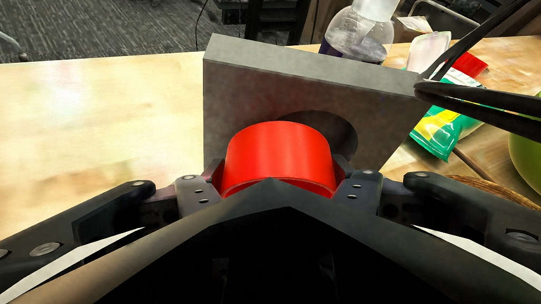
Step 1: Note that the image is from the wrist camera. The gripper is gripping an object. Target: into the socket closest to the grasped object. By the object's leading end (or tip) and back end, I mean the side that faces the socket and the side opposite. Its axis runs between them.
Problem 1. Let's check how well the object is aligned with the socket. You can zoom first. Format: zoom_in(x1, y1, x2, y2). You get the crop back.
zoom_in(100, 0, 400, 300)
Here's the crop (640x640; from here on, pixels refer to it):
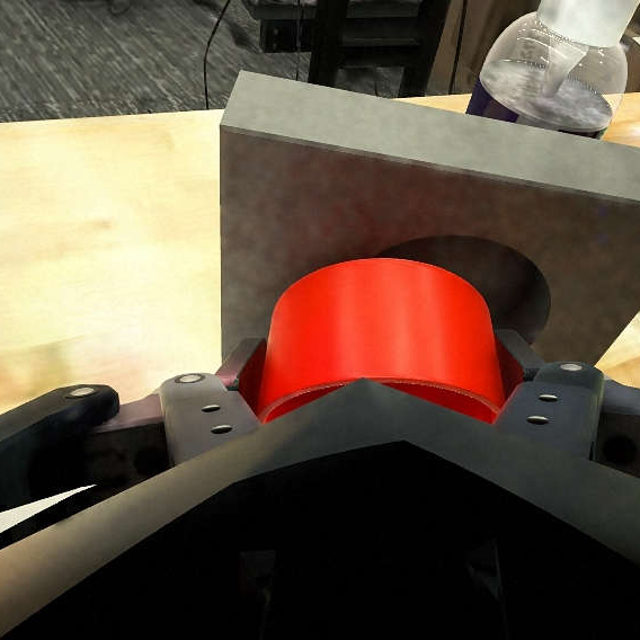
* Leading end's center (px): [380, 322]
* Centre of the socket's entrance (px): [441, 317]
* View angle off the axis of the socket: 47.8°
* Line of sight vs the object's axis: 57.1°
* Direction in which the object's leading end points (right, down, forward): [0.01, -0.84, 0.54]
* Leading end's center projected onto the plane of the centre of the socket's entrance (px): [380, 306]
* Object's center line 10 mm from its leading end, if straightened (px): [380, 349]
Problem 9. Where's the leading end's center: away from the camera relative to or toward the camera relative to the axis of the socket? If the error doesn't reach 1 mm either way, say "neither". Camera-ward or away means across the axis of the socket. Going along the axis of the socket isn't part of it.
Toward
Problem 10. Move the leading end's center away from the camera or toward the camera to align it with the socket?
Away
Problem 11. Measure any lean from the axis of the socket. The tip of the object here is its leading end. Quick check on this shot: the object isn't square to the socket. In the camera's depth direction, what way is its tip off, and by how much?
Toward the camera, 9.2°
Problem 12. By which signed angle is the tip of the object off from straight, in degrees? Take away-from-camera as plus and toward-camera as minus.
-9.2°
